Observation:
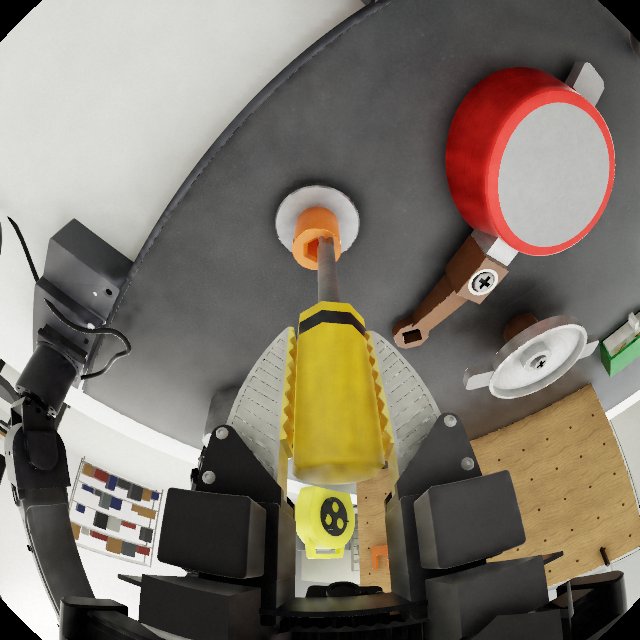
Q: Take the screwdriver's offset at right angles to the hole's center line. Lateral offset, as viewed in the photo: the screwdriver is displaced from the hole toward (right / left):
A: Right
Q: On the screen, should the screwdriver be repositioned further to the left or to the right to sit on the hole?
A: It should be repositioned further to the left.
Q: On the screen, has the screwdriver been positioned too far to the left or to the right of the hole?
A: It has been positioned too far to the right.
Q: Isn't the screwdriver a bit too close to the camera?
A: Yes
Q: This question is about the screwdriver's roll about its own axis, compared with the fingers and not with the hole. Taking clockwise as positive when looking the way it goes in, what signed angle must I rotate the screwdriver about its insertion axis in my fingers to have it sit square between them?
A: -11°
